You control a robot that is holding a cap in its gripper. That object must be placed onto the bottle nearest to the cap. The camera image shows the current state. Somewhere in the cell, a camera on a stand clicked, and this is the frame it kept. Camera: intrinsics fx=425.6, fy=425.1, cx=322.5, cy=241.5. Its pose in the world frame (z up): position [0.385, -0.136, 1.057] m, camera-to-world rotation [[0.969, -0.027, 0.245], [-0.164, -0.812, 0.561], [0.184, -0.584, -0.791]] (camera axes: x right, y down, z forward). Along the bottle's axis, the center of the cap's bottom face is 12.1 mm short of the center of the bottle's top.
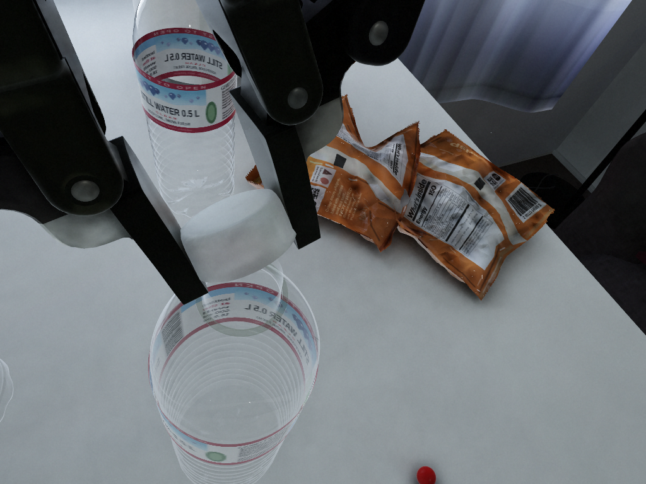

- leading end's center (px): (246, 250)
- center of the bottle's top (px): (244, 275)
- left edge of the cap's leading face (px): (195, 269)
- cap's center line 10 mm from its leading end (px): (230, 217)
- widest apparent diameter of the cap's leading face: 111 px
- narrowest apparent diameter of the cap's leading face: 43 px
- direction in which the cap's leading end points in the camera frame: [0.33, 0.84, 0.44]
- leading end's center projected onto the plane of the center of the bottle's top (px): (244, 274)

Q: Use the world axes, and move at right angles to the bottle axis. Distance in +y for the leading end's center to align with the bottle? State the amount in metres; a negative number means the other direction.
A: 0.000

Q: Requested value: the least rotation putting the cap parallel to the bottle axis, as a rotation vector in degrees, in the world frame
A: [30, 25, 0]

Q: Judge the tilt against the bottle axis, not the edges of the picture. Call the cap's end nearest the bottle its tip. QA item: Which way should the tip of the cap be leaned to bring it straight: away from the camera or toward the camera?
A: The tip should be leaned 29.3° away from the camera.

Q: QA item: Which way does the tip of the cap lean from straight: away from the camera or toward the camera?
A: The tip leans 29.3° toward the camera.

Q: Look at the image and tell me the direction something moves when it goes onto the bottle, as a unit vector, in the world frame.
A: [0.00, 0.00, -1.00]

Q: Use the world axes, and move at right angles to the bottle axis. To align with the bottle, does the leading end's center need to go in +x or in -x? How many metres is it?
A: 0.000 m
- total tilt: 39.2°
